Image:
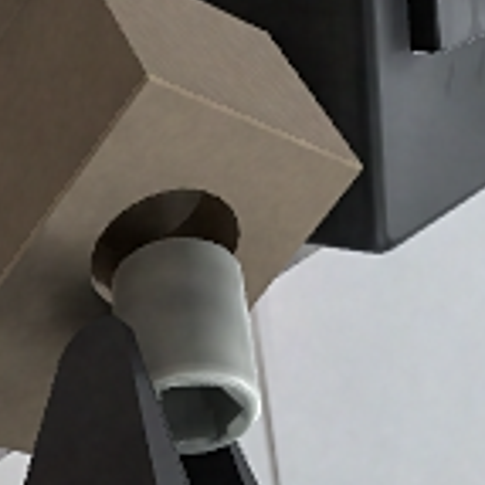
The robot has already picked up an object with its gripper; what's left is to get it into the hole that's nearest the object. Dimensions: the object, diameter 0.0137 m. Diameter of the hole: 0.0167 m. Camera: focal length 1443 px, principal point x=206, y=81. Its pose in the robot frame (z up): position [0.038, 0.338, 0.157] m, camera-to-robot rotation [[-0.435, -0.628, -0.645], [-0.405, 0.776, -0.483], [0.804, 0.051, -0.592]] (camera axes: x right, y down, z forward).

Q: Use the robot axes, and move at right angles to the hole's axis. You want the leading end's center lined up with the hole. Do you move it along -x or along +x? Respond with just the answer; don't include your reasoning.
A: +x

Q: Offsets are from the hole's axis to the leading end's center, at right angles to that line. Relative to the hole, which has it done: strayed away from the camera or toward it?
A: away

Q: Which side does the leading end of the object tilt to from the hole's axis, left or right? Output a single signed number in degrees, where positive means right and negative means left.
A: 16

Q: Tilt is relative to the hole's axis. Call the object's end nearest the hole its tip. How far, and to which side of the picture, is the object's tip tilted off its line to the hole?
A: 16° to the right

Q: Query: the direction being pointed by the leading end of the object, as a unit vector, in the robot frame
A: [-0.01, -0.84, -0.55]

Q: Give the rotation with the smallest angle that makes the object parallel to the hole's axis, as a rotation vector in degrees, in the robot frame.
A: [16, 0, 0]
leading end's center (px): x=177, y=276
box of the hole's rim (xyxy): [89, 188, 239, 311]
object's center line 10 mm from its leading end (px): x=184, y=352
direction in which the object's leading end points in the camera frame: [-0.09, -0.67, 0.73]
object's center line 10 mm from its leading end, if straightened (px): x=209, y=341
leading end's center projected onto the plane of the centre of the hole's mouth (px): x=169, y=262
